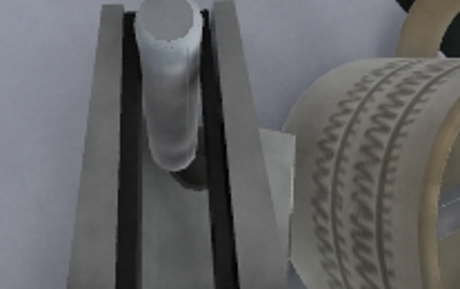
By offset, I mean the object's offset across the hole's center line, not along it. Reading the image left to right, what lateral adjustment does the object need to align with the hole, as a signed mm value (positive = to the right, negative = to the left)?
+6.3 mm

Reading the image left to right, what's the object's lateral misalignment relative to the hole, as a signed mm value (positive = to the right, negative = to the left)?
-6.3 mm

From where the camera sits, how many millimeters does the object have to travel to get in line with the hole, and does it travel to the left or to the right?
6.3 mm, to the right

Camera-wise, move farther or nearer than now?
Farther

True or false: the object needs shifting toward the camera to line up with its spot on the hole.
False

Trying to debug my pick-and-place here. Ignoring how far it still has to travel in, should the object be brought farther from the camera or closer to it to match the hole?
Farther

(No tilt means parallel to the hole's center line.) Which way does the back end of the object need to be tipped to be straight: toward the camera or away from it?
The back end needs to be tipped away from the camera.

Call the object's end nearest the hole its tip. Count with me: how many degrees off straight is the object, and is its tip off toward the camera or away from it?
5 degrees, away from the camera.
